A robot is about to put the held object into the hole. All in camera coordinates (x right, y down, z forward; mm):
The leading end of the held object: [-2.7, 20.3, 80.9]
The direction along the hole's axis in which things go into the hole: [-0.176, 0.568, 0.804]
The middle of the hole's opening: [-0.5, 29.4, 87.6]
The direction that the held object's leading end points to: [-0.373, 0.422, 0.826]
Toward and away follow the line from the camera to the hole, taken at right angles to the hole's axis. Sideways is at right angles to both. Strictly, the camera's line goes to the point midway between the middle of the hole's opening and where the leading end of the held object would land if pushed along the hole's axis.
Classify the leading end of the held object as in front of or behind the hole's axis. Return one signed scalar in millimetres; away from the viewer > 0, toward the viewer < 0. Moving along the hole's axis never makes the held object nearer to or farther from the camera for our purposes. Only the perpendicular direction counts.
+1.6
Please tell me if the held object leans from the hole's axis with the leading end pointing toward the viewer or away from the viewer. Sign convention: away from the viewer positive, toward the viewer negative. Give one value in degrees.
+2
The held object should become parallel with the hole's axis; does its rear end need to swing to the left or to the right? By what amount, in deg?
left, 14°
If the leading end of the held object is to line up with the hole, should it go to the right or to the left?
right
